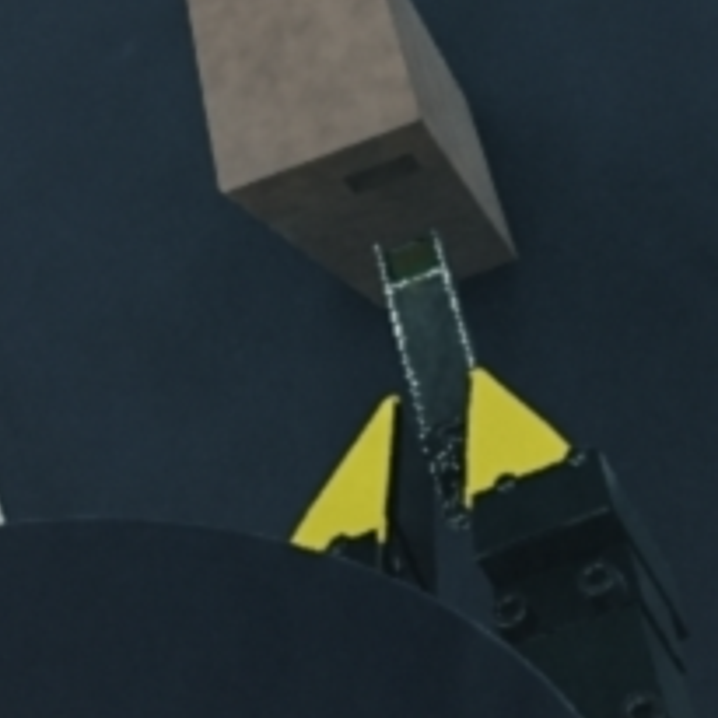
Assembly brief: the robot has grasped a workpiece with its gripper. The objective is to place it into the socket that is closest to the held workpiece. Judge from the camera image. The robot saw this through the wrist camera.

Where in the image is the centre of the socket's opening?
(383, 174)

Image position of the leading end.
(408, 239)

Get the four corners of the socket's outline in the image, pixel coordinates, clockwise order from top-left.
(340, 178), (411, 152), (424, 169), (356, 195)

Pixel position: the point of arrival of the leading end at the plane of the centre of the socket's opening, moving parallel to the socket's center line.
(394, 186)

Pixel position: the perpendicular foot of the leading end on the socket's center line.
(397, 228)

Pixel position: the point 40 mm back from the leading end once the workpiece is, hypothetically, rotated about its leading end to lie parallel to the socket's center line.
(459, 427)

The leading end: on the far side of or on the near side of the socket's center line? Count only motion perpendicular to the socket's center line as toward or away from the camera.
Far side

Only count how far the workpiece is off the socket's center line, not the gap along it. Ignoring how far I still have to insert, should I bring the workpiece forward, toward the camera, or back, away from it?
I should bring it forward.

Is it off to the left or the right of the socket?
right

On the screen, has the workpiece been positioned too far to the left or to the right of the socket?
It has been positioned too far to the right.

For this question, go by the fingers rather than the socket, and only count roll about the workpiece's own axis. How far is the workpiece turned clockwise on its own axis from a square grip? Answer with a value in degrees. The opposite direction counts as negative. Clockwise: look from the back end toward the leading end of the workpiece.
3

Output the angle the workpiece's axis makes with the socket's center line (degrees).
3°
